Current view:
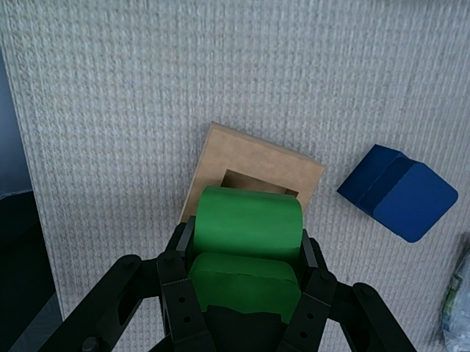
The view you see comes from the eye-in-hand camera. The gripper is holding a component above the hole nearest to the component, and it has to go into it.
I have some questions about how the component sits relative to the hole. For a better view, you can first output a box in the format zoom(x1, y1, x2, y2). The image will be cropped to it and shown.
zoom(140, 130, 360, 350)
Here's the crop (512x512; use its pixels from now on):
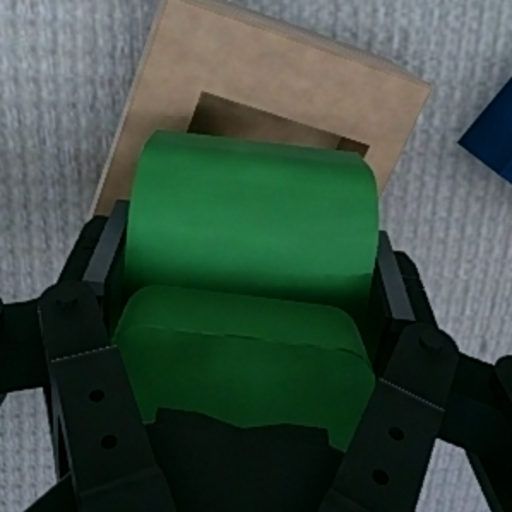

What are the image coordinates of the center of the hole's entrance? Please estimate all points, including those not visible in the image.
[255, 198]

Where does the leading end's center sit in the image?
[244, 237]

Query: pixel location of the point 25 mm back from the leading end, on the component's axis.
[245, 270]

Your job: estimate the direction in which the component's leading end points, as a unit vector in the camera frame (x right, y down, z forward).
[0.04, -0.14, 0.99]

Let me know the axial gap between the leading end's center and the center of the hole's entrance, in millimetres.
36.0

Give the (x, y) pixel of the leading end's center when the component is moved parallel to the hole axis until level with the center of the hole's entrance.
[232, 188]

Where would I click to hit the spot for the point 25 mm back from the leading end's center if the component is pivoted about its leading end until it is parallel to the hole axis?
[256, 284]

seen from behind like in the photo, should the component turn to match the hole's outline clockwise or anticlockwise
clockwise

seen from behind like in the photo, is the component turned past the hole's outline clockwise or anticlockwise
anticlockwise

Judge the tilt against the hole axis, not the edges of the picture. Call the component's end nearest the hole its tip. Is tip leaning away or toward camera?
away

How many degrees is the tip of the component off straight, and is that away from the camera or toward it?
11°, away from the camera

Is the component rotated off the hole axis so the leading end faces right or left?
Right

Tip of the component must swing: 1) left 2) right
1

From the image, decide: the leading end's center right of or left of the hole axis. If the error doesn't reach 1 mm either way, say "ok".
Left

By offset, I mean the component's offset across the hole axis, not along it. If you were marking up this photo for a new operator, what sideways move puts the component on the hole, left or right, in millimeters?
Right, 7.3 mm

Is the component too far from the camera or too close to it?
Too close to the camera, by 6.5 mm.

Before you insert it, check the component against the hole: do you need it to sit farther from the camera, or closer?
Farther
